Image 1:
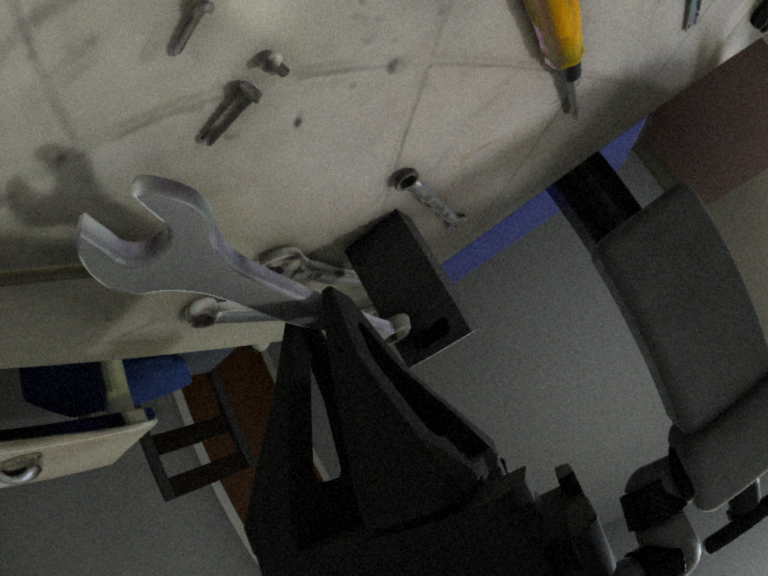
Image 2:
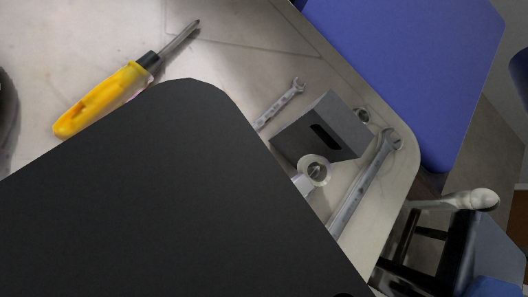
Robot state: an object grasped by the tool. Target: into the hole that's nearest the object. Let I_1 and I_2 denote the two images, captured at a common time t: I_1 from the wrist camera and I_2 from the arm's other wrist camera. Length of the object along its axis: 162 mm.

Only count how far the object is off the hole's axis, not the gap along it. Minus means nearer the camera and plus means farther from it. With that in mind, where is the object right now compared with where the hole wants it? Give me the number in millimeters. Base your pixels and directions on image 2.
+13.3 mm
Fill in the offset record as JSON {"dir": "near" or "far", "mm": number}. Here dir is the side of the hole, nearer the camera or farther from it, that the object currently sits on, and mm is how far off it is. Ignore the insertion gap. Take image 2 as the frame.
{"dir": "far", "mm": 13.3}
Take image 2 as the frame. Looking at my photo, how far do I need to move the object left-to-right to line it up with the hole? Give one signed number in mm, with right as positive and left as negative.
-10.1 mm
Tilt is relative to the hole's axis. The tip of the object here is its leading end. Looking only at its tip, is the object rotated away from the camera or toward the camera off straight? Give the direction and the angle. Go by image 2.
Toward the camera, 6°
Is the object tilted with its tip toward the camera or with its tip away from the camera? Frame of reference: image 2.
It's tilted 6° with its tip toward the camera.
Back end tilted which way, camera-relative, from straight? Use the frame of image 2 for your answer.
Away from the camera.
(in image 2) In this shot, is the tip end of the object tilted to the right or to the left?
It's tilted to the right.
